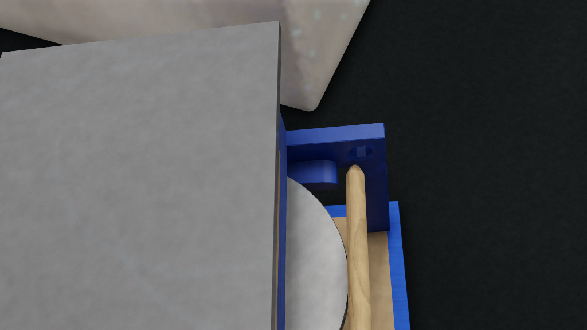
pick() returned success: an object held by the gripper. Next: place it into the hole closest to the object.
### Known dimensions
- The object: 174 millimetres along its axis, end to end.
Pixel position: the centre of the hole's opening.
[361, 153]
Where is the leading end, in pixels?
[354, 167]
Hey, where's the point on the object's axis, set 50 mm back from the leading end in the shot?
[357, 260]
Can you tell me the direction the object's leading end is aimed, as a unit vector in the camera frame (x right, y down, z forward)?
[0.05, -0.72, 0.69]
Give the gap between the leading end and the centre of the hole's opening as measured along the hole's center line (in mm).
3 mm
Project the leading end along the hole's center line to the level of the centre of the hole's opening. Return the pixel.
[354, 161]
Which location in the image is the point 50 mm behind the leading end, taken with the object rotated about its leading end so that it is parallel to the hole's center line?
[360, 275]
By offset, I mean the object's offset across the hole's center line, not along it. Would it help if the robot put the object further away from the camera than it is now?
No
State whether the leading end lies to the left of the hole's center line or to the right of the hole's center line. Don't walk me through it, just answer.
Left
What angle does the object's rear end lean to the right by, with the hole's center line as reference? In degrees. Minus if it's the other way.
-1
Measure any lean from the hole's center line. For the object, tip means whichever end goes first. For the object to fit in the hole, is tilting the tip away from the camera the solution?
No
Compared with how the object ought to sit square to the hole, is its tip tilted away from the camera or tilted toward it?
Away from the camera
